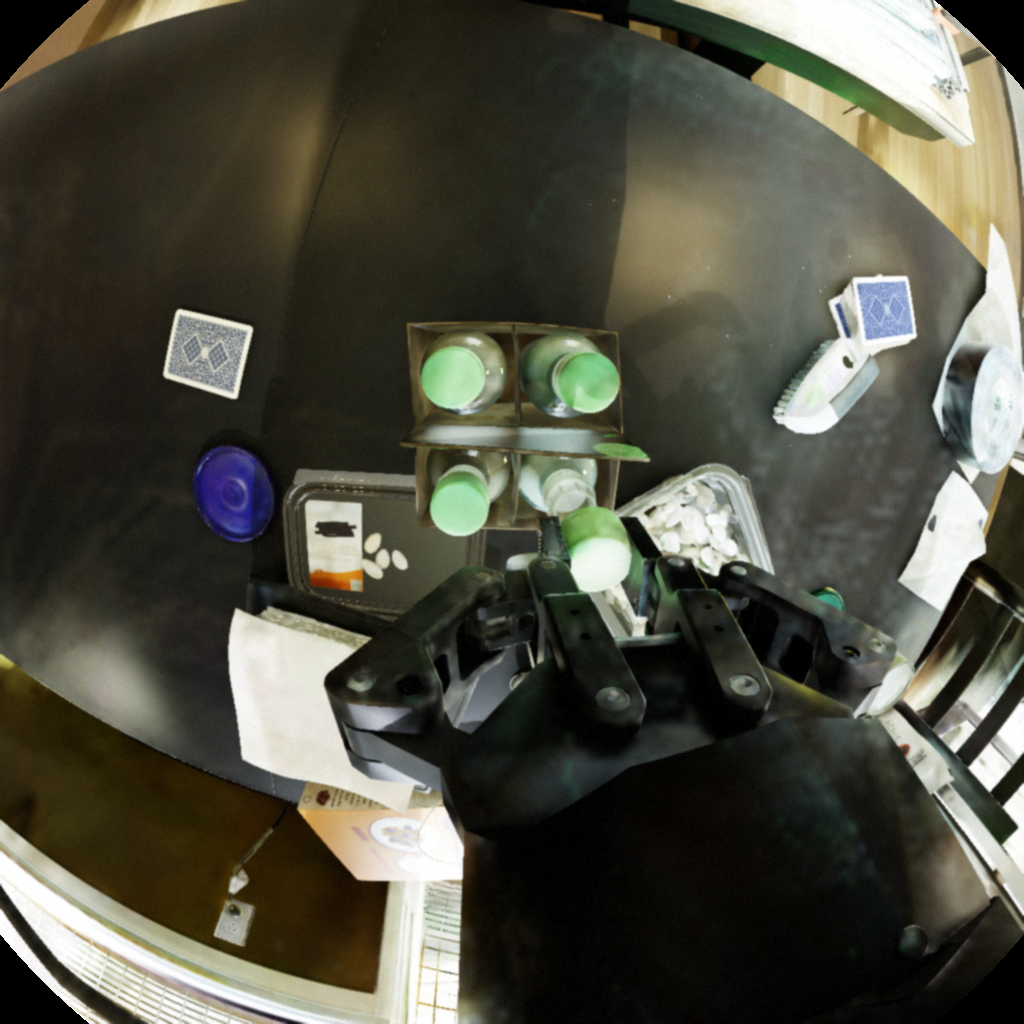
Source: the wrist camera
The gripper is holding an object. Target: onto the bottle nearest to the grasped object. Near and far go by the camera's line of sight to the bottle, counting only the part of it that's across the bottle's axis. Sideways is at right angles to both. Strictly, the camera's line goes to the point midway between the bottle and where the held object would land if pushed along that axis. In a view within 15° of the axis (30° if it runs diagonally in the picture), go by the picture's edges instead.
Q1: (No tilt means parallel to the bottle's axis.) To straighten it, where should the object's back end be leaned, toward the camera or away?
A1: It should be leaned toward the camera.
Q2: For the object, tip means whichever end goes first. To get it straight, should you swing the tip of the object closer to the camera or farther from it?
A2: farther
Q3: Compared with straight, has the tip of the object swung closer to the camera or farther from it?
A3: closer
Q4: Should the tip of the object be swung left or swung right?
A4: It should be swung left.
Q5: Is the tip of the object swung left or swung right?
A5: It's swung right.
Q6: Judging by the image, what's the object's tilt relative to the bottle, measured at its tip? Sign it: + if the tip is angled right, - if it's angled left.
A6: 7.3°
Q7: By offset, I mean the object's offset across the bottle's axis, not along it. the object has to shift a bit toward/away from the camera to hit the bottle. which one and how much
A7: away, 3.0 mm
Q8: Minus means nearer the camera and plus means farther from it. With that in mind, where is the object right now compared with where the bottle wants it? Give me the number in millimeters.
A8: -3.0 mm
